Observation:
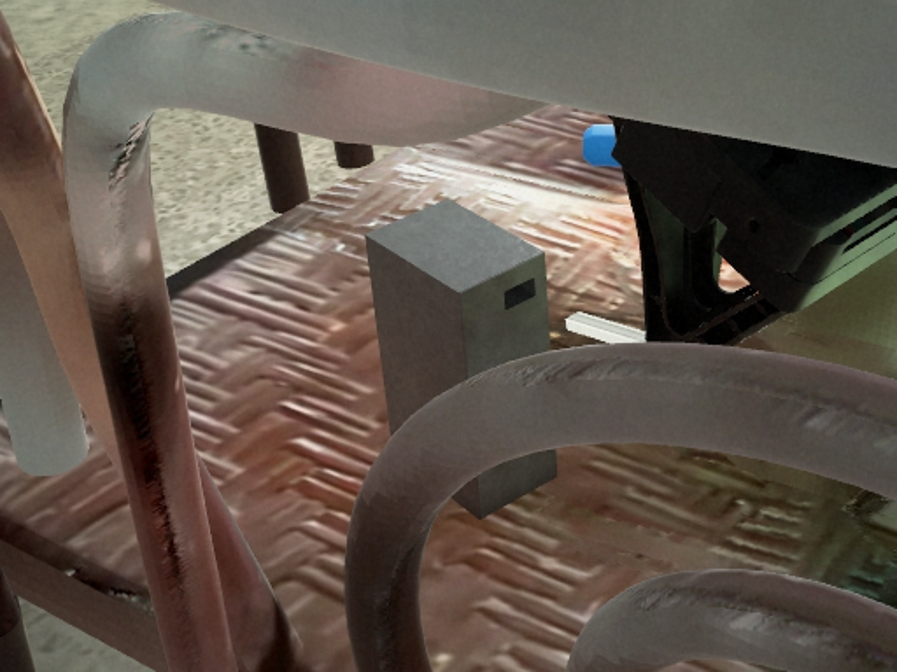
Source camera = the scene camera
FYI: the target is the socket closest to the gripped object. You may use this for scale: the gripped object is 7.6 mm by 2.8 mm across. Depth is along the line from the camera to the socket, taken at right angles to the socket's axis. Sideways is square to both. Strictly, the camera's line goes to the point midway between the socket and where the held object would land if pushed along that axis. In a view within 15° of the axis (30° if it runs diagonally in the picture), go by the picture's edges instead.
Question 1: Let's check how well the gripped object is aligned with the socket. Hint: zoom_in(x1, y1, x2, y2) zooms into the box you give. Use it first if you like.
zoom_in(420, 220, 650, 450)
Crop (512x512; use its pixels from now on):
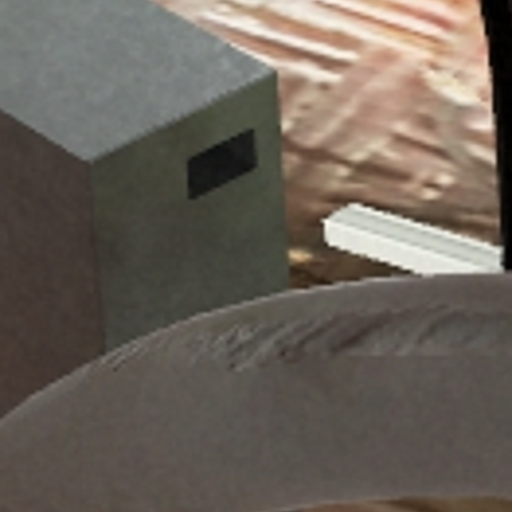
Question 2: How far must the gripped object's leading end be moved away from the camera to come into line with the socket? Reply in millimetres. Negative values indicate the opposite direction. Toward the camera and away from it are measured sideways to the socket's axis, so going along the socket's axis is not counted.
-4
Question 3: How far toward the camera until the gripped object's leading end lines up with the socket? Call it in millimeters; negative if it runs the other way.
+4
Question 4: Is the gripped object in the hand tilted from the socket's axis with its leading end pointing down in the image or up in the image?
Down
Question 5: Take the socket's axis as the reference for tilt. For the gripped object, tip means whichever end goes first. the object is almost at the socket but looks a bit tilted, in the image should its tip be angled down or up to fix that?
its tip should be angled up.
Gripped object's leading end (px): (337, 222)
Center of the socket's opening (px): (221, 163)
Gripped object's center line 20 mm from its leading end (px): (459, 260)
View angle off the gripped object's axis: 48°
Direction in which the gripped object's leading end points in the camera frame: [-0.66, -0.23, 0.72]
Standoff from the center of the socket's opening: 18 mm
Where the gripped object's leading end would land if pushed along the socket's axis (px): (244, 167)
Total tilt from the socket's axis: 10°
